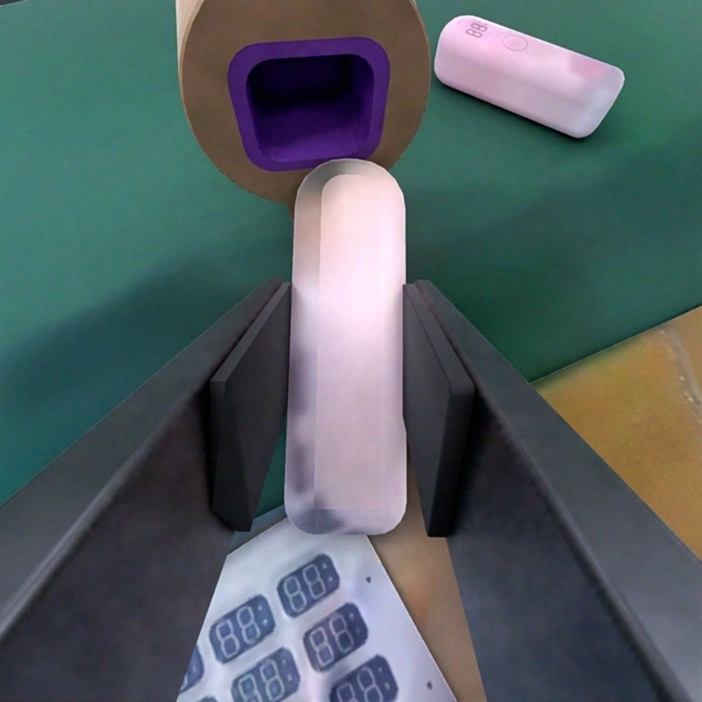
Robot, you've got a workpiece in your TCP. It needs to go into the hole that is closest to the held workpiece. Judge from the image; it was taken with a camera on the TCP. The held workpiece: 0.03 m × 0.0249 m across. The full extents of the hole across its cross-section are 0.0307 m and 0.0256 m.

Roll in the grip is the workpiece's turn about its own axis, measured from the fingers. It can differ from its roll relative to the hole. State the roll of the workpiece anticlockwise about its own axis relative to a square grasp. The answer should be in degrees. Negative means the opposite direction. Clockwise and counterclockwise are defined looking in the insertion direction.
-3
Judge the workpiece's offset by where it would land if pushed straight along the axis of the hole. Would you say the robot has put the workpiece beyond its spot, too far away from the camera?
Yes
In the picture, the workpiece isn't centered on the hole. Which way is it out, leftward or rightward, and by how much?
Rightward, 5.5 mm
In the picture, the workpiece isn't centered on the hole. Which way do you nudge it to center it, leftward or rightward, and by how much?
Leftward, 5.5 mm
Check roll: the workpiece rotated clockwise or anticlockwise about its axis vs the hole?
Anticlockwise
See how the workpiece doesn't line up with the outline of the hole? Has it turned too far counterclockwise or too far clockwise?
counterclockwise
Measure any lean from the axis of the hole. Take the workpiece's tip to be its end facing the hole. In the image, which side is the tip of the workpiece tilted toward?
Right
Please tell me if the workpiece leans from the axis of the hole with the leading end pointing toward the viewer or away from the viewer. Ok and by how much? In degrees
Toward, 12°
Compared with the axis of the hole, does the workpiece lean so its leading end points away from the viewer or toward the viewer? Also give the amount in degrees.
Toward, 12°
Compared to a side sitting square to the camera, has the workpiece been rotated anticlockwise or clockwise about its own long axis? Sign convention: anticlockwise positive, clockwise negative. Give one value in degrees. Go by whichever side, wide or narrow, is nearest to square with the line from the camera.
-2
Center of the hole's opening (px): [313, 114]
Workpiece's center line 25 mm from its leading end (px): [348, 258]
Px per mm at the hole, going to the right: 4.0
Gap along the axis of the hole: 5.0 mm
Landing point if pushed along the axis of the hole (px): [346, 164]
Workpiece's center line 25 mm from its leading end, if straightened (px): [368, 245]
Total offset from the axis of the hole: 18.4 mm
